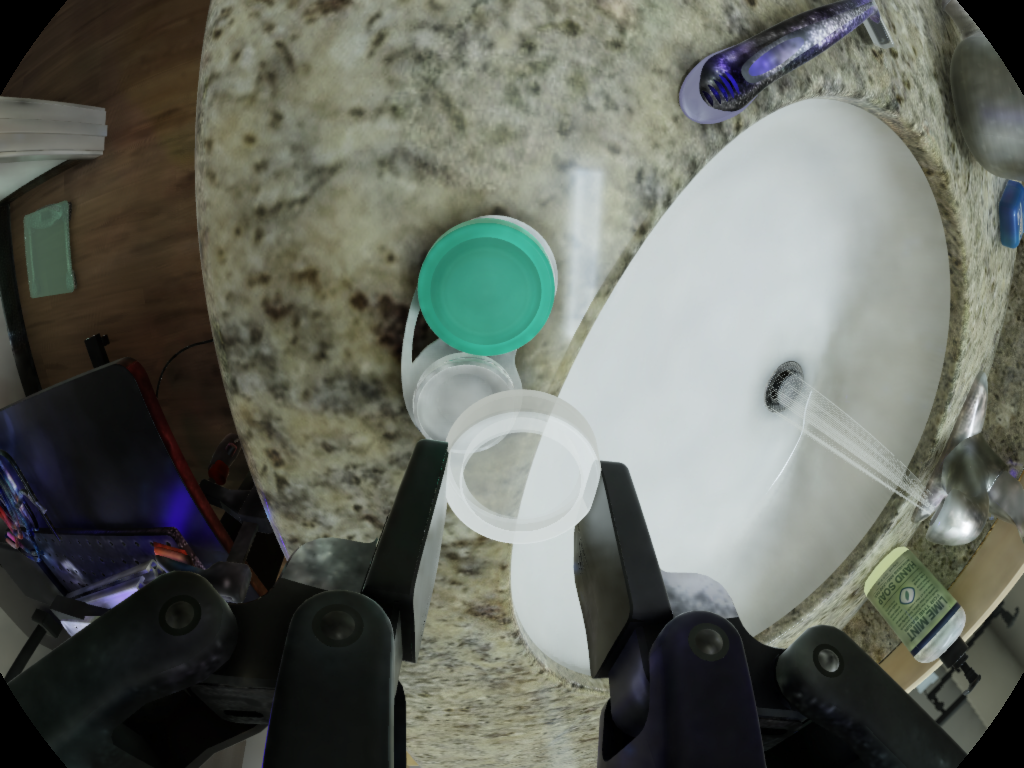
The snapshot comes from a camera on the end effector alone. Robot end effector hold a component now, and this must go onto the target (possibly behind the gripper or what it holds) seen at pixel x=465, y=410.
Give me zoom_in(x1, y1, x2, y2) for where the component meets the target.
zoom_in(360, 280, 660, 580)
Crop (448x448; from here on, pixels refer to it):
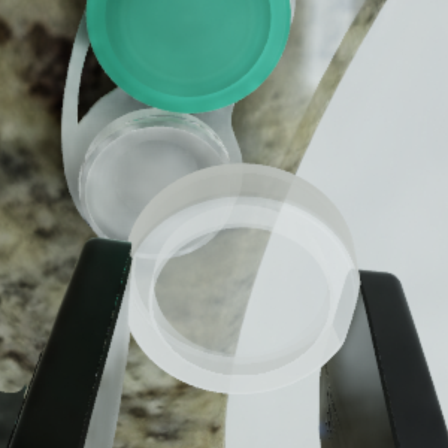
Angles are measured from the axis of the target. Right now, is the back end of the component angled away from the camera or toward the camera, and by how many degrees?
Toward the camera, 7 degrees
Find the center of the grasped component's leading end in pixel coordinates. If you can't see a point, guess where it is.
[240, 272]
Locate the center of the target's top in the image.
[158, 194]
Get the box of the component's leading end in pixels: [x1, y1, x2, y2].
[125, 162, 354, 362]
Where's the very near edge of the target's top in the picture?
[142, 121]
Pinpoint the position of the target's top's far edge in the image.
[172, 259]
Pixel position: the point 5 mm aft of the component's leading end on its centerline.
[241, 291]
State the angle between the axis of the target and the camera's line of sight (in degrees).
28°
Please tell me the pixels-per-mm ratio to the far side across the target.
5.2
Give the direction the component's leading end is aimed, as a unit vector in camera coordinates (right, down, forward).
[0.00, -0.32, 0.95]
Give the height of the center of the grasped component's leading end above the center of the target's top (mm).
24.5 mm
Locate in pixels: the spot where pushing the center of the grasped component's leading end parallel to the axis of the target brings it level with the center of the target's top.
[216, 189]
